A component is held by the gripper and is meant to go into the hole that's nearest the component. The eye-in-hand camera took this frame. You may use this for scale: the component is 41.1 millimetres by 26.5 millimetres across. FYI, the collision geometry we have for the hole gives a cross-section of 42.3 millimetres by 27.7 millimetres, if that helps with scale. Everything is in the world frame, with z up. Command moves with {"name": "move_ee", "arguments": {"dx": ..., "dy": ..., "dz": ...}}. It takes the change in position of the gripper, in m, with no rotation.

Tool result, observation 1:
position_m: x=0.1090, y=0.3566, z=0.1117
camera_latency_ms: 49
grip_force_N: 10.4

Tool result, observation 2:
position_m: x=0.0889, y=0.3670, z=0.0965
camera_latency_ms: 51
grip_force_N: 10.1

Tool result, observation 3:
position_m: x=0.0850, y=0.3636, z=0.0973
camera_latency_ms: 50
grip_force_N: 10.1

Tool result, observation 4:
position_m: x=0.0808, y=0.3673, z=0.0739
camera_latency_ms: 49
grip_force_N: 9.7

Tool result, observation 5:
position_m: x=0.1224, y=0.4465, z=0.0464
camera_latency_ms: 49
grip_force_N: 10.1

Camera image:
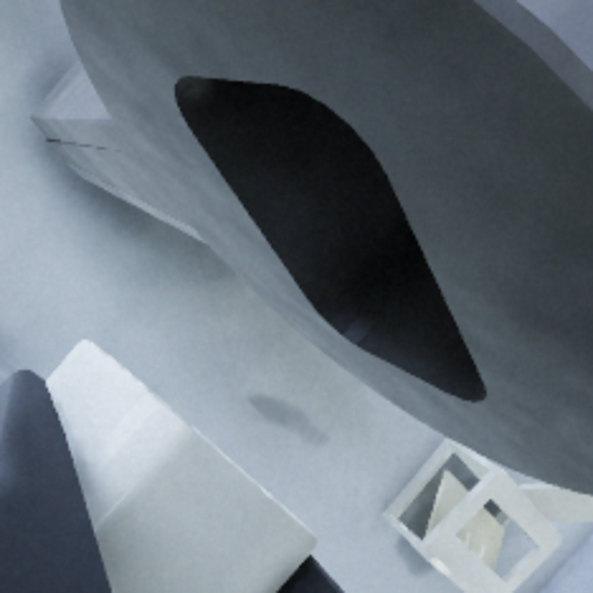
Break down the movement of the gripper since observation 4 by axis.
x=0.0416, y=0.0792, z=-0.0275
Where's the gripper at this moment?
x=0.1224, y=0.4465, z=0.0464
